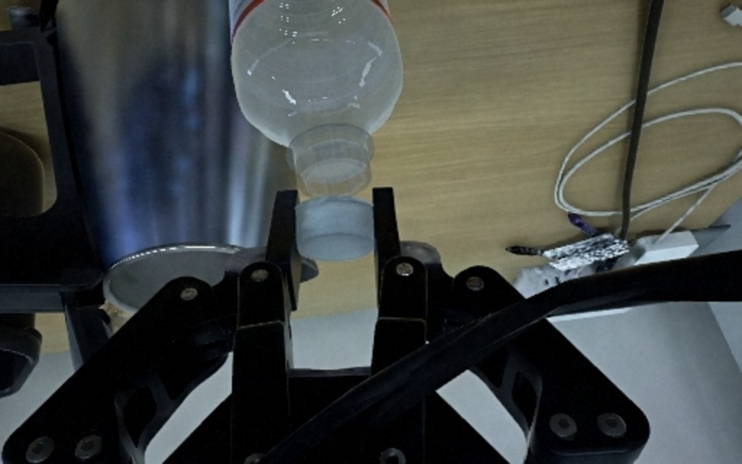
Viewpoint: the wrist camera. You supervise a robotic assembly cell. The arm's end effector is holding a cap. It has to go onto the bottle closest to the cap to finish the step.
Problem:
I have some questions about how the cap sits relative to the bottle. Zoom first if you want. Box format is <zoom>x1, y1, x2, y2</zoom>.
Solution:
<zoom>260, 130, 410, 280</zoom>
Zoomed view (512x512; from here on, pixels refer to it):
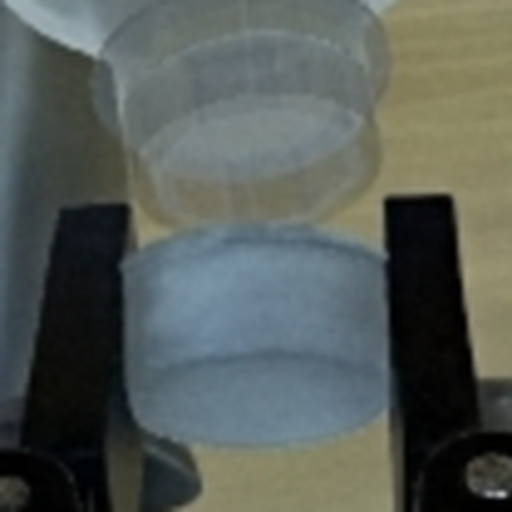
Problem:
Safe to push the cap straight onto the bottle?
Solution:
No. Tilt the cap's back end 6° right and 6° toward the camera, pivoting on its leading end. Shift the cap 2.2 mm toward the camera. Then guide it straight on.
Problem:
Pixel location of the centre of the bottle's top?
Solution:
[257, 173]
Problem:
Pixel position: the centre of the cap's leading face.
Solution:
[256, 287]
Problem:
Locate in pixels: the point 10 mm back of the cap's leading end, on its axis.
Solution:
[259, 384]
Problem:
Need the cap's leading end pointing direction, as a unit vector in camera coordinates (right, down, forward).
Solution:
[-0.05, -0.92, 0.38]
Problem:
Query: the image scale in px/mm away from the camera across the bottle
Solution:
5.7
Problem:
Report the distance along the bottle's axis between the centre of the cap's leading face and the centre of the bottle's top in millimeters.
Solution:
11.4 mm
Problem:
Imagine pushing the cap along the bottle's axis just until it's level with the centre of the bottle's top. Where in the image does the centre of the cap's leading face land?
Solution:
[241, 189]
